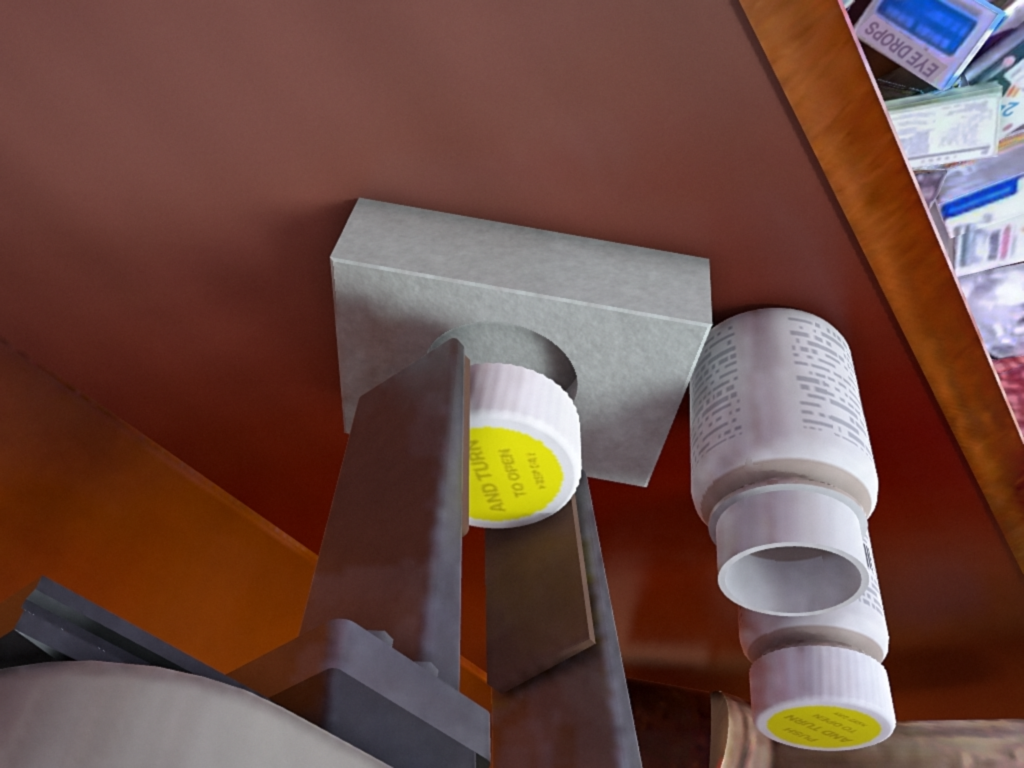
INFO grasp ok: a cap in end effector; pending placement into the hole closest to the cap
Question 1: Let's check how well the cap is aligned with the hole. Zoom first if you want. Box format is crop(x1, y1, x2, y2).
crop(280, 100, 670, 490)
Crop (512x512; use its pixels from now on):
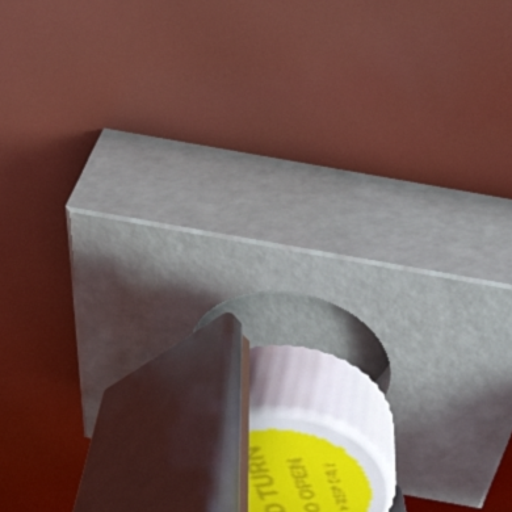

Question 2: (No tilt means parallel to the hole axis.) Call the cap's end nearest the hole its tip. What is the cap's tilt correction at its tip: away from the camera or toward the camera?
The tip needs 5° toward the camera.

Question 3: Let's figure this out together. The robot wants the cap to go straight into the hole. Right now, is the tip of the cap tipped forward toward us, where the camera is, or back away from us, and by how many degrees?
Back away from us, 5 degrees.

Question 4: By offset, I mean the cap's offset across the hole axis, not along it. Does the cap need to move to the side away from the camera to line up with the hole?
Yes

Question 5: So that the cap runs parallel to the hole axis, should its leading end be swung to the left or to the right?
Right

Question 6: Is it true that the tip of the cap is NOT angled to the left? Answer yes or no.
no

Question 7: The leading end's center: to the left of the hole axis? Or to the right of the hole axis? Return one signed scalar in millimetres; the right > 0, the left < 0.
1

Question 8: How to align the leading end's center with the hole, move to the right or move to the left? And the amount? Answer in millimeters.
1 mm left

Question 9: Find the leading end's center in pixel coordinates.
(283, 428)

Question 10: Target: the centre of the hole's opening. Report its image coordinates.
(288, 367)

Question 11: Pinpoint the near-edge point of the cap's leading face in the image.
(299, 346)

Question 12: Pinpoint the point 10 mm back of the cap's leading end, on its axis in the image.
(280, 471)

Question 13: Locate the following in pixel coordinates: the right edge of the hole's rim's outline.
(388, 388)

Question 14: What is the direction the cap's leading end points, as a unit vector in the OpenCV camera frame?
[0.04, -0.67, 0.74]

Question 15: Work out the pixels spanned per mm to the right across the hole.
5.1

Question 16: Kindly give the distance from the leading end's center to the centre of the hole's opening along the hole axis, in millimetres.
25

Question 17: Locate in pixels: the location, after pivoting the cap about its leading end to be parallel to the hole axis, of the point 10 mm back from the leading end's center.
(273, 474)

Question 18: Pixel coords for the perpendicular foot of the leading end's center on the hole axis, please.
(267, 467)

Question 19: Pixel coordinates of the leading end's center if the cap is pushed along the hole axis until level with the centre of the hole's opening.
(304, 326)
